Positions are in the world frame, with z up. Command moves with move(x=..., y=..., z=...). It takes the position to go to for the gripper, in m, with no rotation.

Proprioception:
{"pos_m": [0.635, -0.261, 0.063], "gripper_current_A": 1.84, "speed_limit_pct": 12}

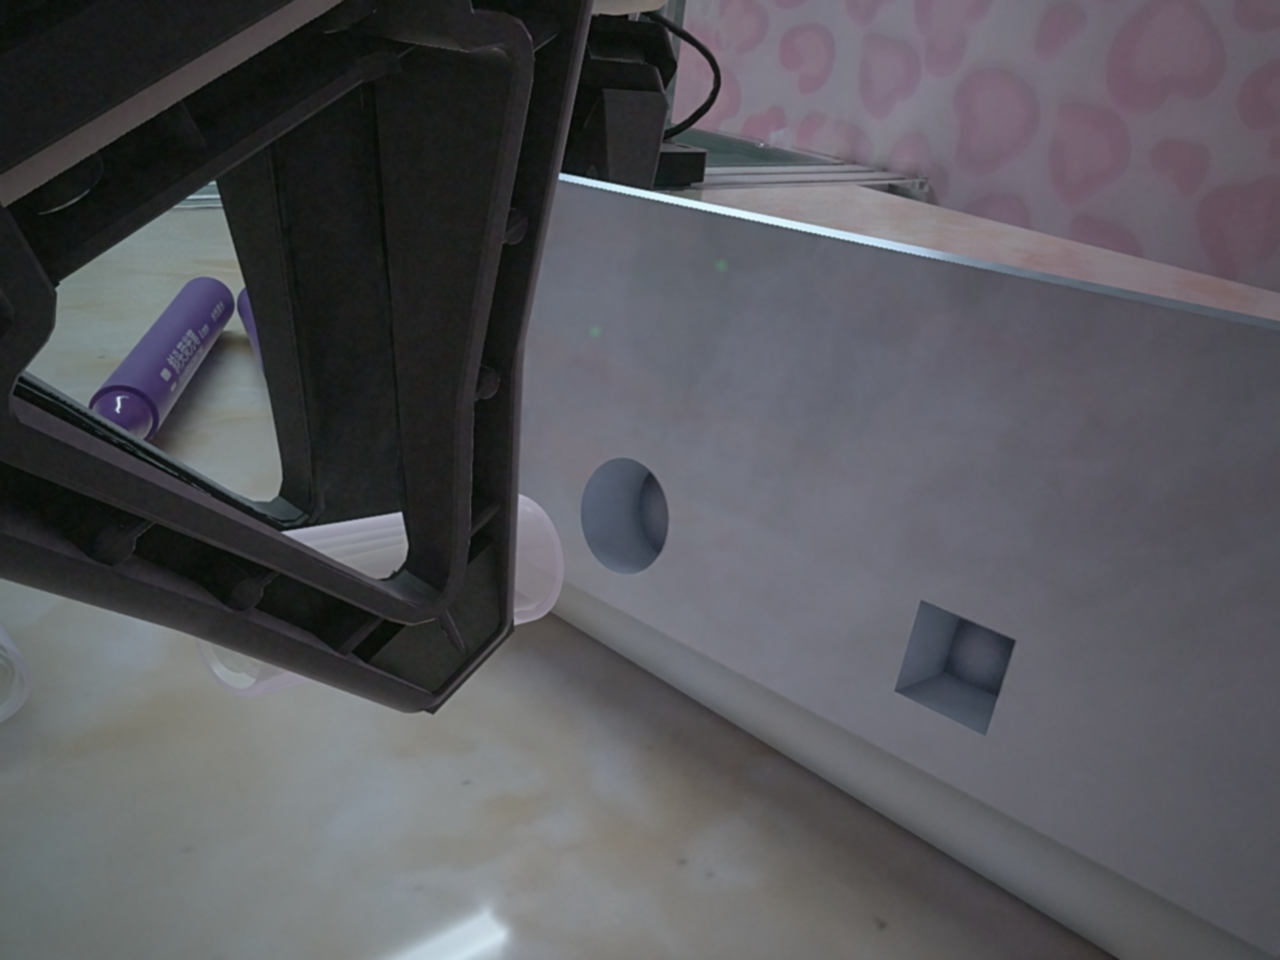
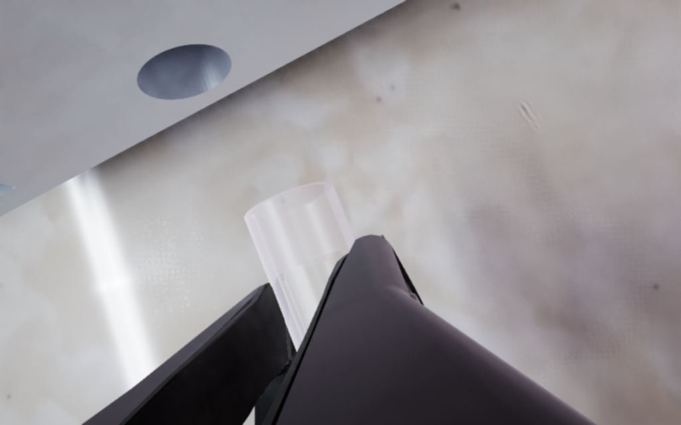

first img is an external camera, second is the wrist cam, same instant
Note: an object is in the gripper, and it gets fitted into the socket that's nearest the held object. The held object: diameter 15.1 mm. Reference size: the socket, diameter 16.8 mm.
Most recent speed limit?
12%
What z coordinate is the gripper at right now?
0.063 m
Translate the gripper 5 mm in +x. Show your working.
Now at [0.635, -0.261, 0.063]
Move by [0.005, 0.000, 0.000]
x: 0.635 + 0.005 = 0.640
y: -0.261 + 0.000 = -0.261
z: 0.063 + 0.000 = 0.063
Answer: move(x=0.640, y=-0.261, z=0.063)
